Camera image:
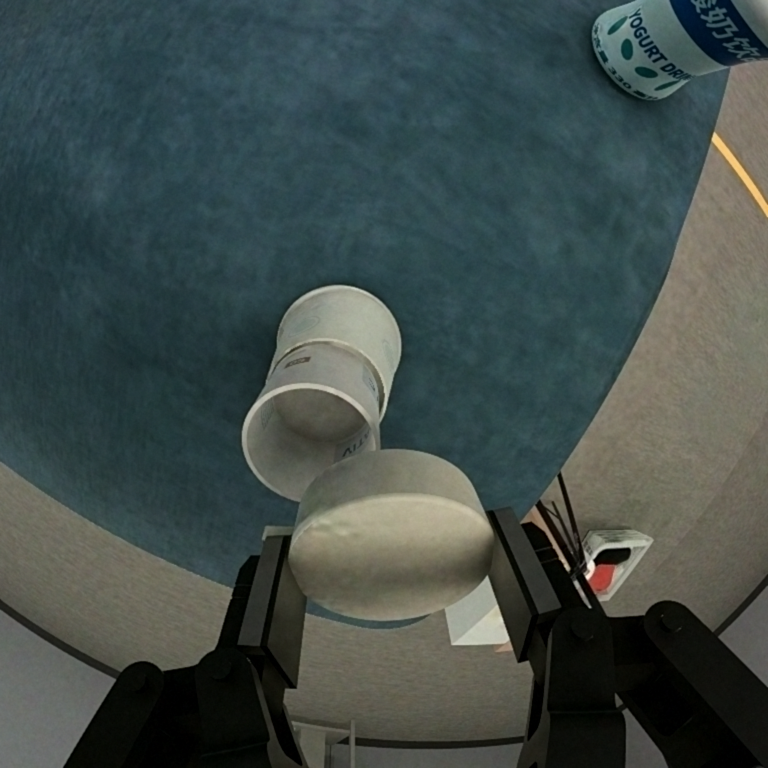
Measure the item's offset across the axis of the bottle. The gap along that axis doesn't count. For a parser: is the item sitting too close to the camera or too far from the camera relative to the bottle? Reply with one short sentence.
It is too far from the camera.

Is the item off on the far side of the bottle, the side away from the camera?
Yes

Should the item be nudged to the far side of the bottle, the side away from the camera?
No

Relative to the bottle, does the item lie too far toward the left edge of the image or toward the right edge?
It lies too far toward the right edge.

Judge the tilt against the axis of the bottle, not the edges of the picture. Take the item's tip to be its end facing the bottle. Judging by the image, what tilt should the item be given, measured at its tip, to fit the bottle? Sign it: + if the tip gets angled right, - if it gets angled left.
2°

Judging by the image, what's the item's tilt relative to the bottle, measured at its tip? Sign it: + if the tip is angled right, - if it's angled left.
-2°

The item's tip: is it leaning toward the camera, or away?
toward

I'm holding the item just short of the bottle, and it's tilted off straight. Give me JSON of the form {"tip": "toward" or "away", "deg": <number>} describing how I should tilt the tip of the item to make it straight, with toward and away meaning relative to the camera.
{"tip": "away", "deg": 4}

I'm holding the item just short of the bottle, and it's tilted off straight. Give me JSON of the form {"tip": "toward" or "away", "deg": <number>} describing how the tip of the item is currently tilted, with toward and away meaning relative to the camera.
{"tip": "toward", "deg": 4}
